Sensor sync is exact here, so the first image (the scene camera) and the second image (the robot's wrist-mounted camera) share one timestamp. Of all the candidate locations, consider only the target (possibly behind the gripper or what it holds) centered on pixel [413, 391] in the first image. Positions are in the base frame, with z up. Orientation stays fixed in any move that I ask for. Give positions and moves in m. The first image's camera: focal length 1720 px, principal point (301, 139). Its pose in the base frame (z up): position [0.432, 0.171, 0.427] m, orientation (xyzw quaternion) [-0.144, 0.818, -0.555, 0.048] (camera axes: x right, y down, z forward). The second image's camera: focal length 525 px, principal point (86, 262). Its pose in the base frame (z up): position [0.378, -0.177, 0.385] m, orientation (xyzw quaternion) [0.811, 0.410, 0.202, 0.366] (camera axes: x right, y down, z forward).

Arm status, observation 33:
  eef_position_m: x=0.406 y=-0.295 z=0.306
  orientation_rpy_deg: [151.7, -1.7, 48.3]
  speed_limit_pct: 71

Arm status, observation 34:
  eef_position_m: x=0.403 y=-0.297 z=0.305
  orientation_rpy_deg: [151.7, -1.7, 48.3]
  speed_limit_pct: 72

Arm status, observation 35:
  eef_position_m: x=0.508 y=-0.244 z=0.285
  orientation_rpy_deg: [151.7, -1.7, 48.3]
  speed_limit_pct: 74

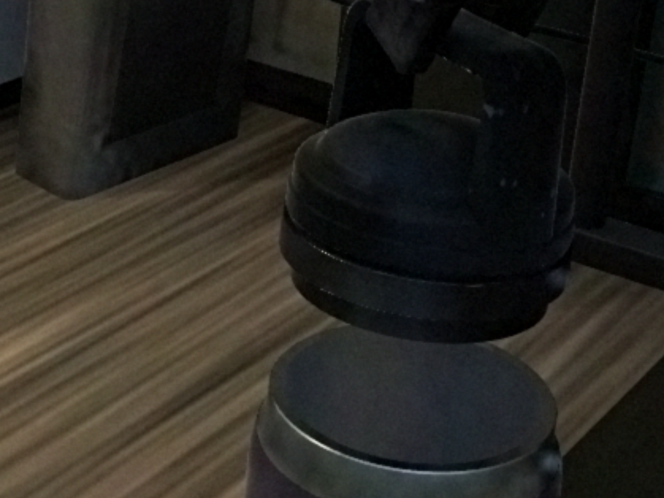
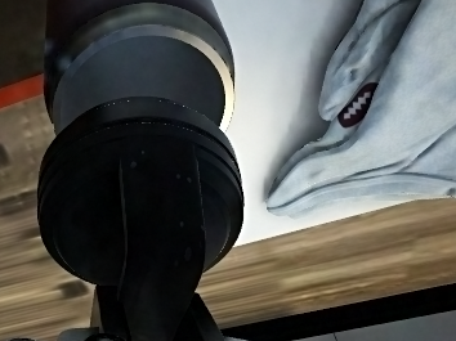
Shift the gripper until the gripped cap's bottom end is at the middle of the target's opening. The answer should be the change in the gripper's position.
x=-0.003 y=0.008 z=-0.028
